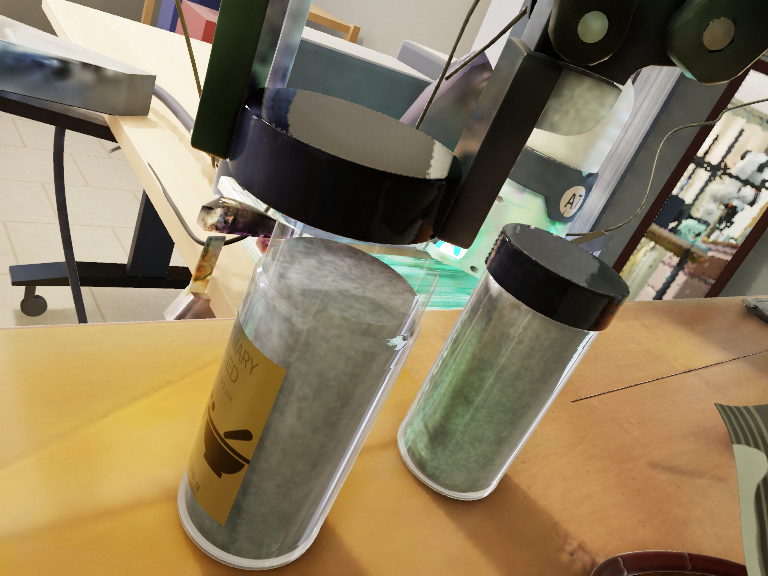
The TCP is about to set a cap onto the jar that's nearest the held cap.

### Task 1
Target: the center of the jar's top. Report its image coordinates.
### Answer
(347, 277)

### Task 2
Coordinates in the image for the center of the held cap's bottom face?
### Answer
(339, 190)

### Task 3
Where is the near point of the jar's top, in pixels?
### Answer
(335, 314)

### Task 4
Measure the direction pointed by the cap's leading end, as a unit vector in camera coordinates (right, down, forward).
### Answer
[-0.32, 0.83, 0.46]

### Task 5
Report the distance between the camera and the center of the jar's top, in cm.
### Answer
13.9 cm

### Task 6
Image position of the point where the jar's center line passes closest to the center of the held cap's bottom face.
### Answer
(382, 194)

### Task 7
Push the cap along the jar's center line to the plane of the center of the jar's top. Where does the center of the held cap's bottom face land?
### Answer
(304, 278)

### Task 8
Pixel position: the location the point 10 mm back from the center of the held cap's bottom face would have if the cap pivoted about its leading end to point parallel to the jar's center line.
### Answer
(356, 144)

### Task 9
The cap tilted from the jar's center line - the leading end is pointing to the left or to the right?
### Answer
Right

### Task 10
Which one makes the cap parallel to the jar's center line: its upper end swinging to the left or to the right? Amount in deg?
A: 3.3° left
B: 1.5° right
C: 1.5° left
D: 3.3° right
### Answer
D

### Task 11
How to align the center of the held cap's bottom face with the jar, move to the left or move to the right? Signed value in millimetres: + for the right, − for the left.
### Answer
8.8

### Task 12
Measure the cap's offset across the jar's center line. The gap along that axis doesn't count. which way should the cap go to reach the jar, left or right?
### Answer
right

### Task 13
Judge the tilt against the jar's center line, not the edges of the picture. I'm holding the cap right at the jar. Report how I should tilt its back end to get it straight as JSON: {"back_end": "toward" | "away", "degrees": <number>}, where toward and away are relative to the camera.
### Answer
{"back_end": "away", "degrees": 1.6}

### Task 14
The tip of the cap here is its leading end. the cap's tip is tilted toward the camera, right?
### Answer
no

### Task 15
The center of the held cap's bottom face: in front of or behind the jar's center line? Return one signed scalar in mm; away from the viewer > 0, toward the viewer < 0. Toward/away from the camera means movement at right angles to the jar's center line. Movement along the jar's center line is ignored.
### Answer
-8.9

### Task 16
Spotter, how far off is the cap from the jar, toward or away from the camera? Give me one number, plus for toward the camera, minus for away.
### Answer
+8.9 mm

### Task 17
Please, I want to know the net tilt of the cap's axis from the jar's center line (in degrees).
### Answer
3.7
